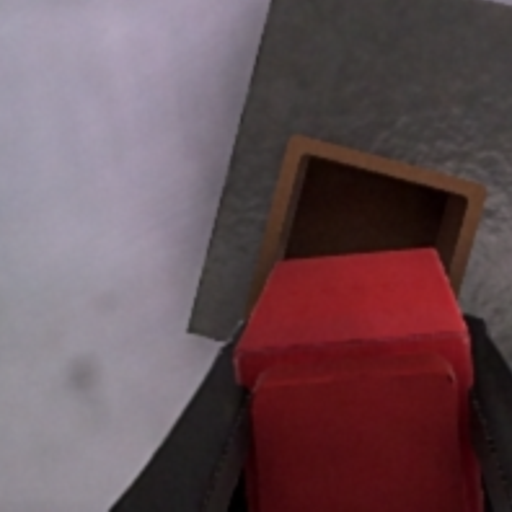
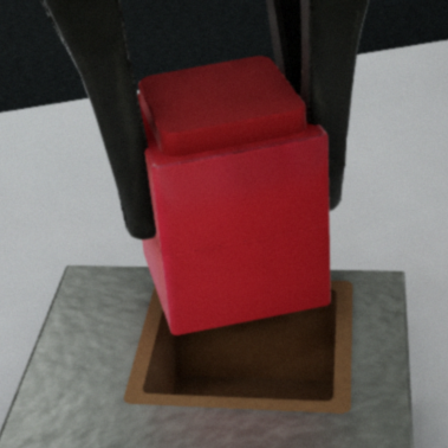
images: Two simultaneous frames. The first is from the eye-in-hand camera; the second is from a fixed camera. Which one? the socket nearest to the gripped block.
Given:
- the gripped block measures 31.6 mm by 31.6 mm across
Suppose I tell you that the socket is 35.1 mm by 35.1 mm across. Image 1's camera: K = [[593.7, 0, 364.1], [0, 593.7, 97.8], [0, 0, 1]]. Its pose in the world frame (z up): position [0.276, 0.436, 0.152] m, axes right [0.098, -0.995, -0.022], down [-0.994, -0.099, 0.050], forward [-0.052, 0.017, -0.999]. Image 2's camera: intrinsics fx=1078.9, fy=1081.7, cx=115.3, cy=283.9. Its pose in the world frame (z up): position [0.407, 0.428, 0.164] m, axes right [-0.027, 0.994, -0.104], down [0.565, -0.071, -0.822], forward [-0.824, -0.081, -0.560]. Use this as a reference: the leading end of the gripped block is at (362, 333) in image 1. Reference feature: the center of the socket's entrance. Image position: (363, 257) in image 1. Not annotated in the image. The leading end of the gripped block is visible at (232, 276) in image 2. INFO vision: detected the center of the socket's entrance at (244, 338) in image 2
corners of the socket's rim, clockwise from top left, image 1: (301, 151), (470, 196), (424, 360), (258, 316)
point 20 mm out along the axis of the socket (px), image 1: (360, 294)
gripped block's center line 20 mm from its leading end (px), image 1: (361, 389)
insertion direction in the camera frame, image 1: [0.02, -0.05, 1.00]
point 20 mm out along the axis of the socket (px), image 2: (240, 253)
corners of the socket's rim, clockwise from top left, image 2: (168, 285), (337, 289), (333, 401), (141, 393)
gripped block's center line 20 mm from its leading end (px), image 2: (225, 190)
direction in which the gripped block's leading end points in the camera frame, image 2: [0.12, 0.82, 0.56]
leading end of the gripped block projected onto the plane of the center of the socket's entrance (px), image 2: (233, 300)
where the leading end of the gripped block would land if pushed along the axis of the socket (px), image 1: (363, 320)

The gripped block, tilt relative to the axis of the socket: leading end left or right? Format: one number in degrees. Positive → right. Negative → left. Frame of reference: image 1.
-1.2

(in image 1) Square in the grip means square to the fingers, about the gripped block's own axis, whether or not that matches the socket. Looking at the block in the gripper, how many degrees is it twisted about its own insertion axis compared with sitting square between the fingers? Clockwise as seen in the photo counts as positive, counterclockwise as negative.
-4.6°

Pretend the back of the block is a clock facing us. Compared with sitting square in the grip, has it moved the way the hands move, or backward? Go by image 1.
It has moved backward, 4.6°.

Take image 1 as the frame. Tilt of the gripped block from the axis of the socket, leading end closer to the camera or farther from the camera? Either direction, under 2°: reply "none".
none

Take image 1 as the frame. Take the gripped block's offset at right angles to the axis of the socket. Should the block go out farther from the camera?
No

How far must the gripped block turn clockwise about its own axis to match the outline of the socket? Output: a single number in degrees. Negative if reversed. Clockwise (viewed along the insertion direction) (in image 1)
19.8

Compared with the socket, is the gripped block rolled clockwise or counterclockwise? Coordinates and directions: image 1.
counterclockwise

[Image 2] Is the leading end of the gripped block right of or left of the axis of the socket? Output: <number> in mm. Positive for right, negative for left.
-1.7

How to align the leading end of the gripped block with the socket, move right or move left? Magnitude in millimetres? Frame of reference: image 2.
1.7 mm right

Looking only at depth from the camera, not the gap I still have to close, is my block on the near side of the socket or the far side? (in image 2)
It's on the far side.
